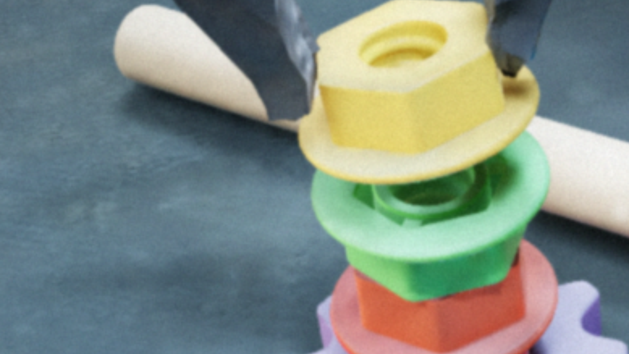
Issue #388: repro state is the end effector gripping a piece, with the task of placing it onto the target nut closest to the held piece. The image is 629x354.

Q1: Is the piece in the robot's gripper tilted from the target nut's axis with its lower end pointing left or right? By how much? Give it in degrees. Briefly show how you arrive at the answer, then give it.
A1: Lower end at (419, 118)
10 mm back along its center line: (405, 57)
If it were straight, that would be at (412, 61)
The difference has a component of 6.2 px left
At about 7.23 px/mm, that's 6.2 / 7.23 = 0.9 mm
Its top leans asin(0.9 / 10) = 5° that way, so its lower end points right
Answer: Right, 5 deg

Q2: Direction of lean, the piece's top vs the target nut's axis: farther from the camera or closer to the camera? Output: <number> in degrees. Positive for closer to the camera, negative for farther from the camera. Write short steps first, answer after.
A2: If it were straight, the piece would be seen about 53° from end-on
It's seen about 60° from end-on
Its top leans 60 - 53 = 7° farther from the camera, so its lower end points closer to the camera
Answer: -7

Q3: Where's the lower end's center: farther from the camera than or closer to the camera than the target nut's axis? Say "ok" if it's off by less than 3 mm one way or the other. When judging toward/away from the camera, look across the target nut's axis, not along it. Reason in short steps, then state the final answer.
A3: Lower end at (419, 118), target nut at (429, 176)
Gap along the axis ≈ 10.8 mm
Pushed straight on, it lands at (427, 177)
Its miss has a component of 1.4 px closer to the camera
Scale that way ≈ 4.33 px/mm
Offset = 1.4 / 4.33 = 0.3 mm
Answer: ok
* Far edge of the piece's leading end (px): (413, 60)
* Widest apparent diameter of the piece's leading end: 244 px
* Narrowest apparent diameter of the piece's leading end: 122 px
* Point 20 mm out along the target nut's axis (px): (415, 64)
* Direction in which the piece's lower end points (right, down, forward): [0.18, 0.83, 0.52]
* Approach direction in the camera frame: [0.08, 0.78, 0.62]
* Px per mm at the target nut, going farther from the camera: 4.3
